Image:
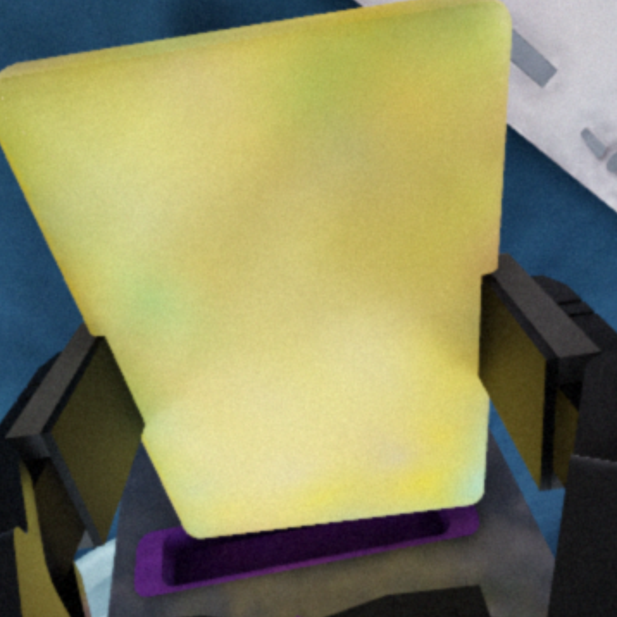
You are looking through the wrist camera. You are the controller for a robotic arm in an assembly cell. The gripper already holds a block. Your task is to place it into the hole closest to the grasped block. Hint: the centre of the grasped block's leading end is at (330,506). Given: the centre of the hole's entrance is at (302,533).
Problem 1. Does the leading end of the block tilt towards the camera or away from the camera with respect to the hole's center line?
towards

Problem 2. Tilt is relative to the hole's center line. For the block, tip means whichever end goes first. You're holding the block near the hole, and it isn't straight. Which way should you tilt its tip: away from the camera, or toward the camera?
away

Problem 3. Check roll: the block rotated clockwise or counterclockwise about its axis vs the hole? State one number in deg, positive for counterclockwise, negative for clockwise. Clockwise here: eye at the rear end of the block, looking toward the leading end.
-5

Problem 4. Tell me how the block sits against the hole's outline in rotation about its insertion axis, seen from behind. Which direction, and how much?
Clockwise, 5 degrees

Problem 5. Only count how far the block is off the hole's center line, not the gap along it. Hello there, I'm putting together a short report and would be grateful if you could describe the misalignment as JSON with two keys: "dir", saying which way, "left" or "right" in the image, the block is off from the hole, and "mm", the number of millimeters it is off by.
{"dir": "right", "mm": 8}

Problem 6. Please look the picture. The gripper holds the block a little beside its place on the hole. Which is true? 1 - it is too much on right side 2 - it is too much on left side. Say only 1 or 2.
1
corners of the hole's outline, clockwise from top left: (163,534), (435,480), (454,532), (160,588)
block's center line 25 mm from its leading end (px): (316,436)

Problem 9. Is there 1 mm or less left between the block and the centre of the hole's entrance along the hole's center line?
no
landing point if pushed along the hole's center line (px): (334,527)
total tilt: 5°
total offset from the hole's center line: 8 mm
